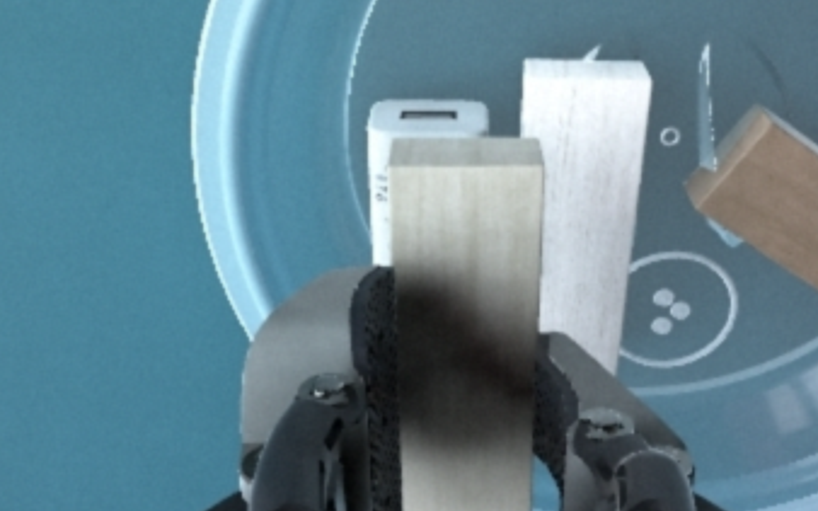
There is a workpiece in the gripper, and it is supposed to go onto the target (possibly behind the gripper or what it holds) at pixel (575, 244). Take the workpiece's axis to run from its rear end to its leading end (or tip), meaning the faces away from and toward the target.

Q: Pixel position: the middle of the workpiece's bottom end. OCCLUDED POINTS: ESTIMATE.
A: (465, 325)
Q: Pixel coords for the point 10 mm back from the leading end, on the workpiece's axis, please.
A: (466, 352)
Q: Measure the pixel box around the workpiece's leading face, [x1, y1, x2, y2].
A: [390, 136, 539, 481]
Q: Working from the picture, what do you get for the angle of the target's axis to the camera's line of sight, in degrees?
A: 31°
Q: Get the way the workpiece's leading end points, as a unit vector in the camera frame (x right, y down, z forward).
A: [-0.01, -0.44, 0.90]
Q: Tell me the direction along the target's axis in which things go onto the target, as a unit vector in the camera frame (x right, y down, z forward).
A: [-0.01, -0.46, 0.89]
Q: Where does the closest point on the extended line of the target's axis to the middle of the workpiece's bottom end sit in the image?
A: (595, 329)
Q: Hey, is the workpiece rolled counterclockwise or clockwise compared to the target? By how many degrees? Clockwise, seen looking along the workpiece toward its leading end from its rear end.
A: counterclockwise, 1°
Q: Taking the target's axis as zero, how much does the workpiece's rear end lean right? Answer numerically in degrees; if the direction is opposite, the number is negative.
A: 0
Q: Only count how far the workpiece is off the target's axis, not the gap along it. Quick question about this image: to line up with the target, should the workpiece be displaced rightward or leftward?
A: It should be displaced rightward.
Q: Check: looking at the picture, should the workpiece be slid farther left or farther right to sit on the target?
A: Farther right
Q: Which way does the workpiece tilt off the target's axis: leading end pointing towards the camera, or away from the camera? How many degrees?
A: away, 1°
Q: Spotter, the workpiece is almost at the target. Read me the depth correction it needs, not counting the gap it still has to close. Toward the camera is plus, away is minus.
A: -4.8 mm
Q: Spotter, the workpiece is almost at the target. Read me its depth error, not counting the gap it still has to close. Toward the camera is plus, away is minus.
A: +4.8 mm
